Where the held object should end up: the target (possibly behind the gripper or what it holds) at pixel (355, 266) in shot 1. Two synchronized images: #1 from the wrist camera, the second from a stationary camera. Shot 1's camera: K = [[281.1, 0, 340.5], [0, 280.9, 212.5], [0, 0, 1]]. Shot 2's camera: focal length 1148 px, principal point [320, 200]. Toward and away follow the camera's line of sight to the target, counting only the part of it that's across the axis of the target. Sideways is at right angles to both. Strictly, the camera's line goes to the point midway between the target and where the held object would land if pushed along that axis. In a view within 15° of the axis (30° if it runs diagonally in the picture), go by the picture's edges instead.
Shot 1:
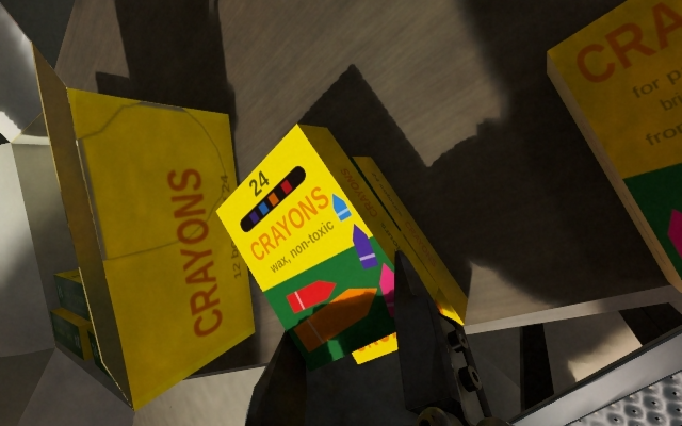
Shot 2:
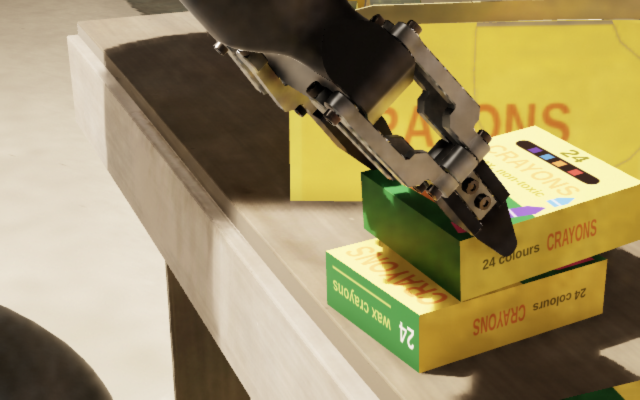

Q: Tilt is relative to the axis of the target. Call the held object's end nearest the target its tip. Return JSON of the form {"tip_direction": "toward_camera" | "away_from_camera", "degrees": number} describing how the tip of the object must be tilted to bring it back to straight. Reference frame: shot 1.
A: {"tip_direction": "toward_camera", "degrees": 5}
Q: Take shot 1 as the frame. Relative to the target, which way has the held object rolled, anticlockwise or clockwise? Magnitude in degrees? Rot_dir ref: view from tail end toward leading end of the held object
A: 1 degree anticlockwise
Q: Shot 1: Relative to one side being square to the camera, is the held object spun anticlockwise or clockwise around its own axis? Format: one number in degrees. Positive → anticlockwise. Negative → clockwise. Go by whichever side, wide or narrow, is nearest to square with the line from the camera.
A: 11
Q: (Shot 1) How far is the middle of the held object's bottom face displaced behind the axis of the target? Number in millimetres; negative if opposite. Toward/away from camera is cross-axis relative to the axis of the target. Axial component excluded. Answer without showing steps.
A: 2
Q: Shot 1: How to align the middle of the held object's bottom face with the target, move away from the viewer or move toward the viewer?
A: Toward
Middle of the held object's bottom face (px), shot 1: [331, 238]
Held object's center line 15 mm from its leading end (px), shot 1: [316, 245]
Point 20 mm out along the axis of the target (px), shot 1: [335, 278]
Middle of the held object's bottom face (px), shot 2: [501, 233]
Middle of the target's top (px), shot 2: [465, 255]
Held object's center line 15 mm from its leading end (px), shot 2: [503, 202]
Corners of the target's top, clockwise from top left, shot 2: [324, 250], [502, 205], [608, 259], [418, 315]
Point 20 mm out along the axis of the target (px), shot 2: [467, 210]
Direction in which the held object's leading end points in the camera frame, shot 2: [0.00, 0.89, 0.46]
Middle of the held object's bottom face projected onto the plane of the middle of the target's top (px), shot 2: [500, 244]
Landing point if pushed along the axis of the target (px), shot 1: [336, 236]
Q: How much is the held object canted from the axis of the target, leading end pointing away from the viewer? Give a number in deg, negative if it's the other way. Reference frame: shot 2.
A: 5
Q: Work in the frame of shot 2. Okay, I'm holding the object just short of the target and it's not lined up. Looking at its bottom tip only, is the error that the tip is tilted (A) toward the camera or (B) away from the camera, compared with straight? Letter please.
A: B
